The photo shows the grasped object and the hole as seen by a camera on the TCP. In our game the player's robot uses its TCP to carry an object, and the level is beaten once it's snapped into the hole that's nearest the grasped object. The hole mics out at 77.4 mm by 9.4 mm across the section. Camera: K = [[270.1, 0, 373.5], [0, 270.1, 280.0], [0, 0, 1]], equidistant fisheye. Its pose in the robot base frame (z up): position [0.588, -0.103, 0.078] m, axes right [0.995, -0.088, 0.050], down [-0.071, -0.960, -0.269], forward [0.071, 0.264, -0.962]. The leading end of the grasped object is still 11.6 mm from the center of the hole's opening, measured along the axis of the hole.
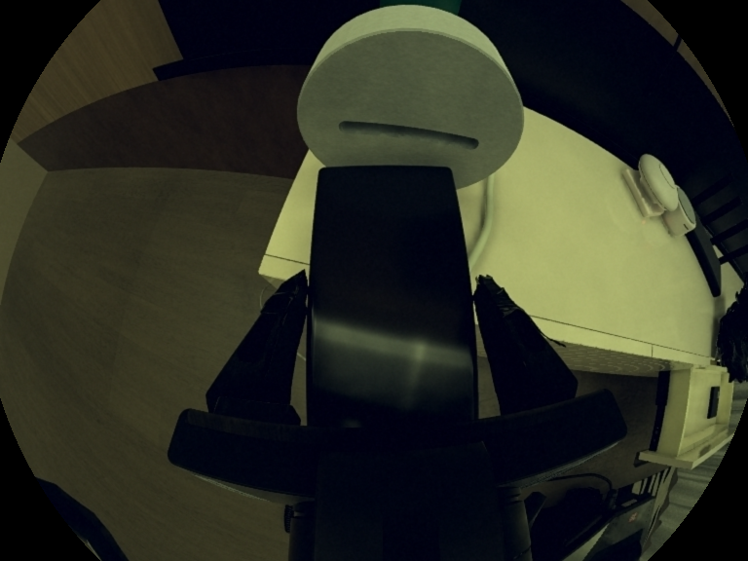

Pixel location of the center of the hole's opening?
[410, 133]

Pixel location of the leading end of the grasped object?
[385, 166]

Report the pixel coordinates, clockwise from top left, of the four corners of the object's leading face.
[319, 165], [450, 165], [448, 172], [321, 172]

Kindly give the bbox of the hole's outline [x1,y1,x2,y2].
[338, 120, 481, 150]

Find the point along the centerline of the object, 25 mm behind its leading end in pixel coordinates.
[387, 202]

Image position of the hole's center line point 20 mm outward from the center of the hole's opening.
[410, 159]

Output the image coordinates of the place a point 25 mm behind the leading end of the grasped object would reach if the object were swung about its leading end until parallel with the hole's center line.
[382, 203]

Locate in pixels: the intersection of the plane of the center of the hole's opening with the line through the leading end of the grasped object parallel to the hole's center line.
[387, 152]

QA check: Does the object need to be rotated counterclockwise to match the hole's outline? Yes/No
No

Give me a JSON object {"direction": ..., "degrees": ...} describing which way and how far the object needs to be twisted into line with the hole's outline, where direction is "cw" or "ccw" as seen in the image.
{"direction": "cw", "degrees": 3}

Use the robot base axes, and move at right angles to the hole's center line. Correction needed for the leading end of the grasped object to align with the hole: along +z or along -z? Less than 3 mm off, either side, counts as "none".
+z

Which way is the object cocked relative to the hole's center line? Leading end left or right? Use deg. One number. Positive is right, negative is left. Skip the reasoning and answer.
-6

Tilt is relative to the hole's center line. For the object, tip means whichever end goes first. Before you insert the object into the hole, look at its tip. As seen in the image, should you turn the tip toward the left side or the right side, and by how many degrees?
The right side, 6 degrees

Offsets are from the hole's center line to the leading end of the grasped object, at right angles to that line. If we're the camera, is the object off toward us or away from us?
away from us

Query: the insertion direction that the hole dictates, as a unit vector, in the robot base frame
[0.17, 0.99, 0.00]

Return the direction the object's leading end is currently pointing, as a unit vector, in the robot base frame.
[0.07, 1.00, -0.03]

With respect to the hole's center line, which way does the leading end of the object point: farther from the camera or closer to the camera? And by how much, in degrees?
1° farther

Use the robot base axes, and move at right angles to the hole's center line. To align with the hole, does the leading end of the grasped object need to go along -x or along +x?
+x
